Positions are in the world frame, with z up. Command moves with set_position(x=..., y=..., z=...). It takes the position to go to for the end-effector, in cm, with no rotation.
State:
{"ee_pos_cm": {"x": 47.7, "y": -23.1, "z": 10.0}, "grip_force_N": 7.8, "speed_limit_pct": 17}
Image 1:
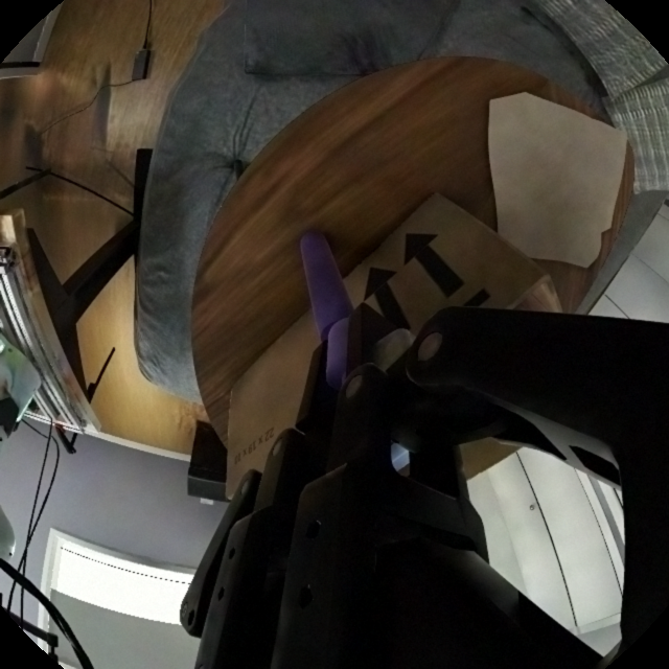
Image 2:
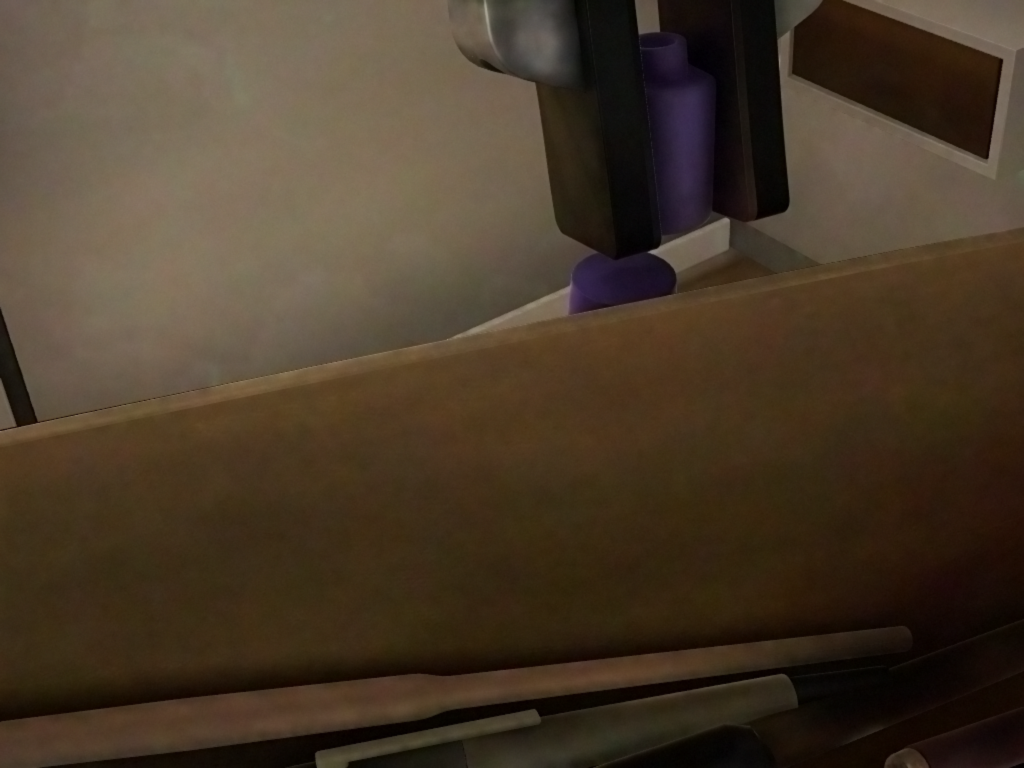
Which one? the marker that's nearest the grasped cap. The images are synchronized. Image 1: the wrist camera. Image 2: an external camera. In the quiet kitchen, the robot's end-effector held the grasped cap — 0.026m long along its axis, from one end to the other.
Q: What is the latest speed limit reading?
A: 17%

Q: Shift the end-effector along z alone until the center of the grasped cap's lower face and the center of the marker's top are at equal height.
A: set_position(x=47.7, y=-23.1, z=9.3)
